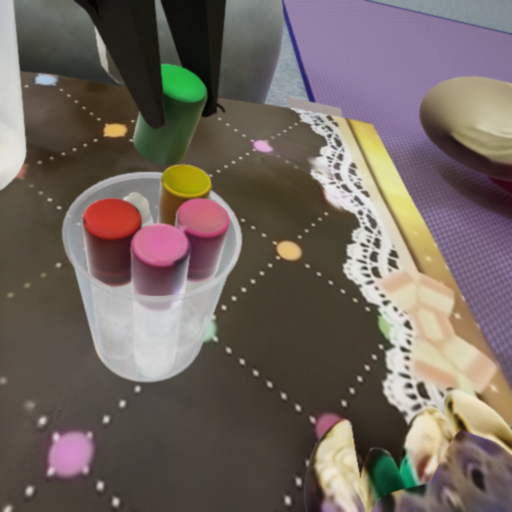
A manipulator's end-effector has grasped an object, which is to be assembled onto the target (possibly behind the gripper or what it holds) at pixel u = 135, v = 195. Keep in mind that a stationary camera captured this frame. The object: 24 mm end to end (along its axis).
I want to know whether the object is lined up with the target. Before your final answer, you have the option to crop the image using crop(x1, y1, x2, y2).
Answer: crop(40, 30, 270, 260)
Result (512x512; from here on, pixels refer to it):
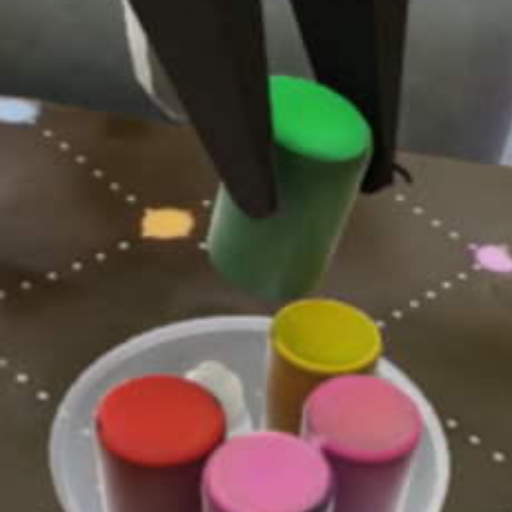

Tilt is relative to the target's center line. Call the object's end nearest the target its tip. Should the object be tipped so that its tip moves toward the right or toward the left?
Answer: Its tip should move toward the right.

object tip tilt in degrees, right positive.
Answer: -10

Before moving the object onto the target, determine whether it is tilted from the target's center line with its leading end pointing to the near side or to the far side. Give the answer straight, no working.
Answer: Far side

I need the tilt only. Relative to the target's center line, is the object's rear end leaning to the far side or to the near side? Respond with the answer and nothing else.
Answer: Near side

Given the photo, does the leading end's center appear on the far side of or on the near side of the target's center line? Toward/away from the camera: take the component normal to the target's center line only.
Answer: Far side

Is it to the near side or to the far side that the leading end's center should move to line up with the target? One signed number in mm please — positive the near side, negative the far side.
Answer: 5.3

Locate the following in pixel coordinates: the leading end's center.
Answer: [267, 256]

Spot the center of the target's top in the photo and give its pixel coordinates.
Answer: [212, 368]

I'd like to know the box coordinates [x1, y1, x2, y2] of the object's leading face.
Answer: [207, 213, 324, 301]

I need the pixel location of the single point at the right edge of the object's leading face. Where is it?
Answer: [324, 269]

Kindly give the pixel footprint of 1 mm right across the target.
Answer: 7.1

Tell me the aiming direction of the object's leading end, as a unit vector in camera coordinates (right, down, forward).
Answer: [-0.40, 0.51, 0.76]

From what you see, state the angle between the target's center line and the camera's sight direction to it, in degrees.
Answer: 48

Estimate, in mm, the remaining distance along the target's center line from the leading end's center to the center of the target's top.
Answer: 16.9 mm

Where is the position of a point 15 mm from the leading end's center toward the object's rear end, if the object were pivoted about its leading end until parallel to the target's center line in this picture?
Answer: [272, 158]

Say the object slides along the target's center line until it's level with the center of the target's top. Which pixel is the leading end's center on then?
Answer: [261, 348]
